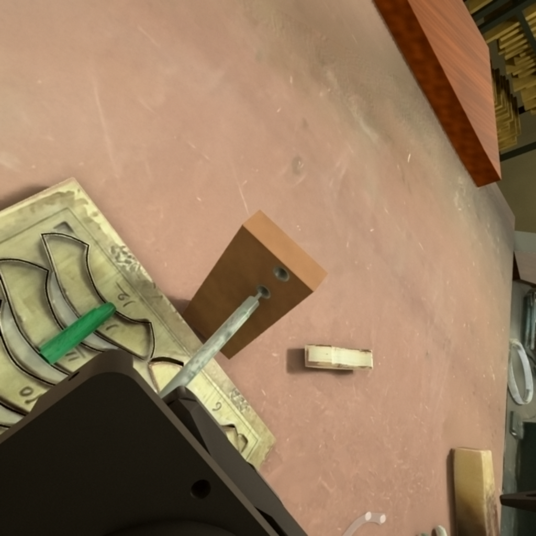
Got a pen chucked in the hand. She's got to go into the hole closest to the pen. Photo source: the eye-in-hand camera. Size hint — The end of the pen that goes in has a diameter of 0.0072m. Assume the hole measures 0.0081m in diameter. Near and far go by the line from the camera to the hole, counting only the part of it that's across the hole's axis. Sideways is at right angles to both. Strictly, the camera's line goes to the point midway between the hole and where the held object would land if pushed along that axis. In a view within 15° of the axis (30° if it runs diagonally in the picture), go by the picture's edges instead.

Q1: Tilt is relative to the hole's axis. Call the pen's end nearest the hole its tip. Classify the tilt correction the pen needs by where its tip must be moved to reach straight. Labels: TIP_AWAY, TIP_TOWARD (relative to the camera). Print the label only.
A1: TIP_AWAY
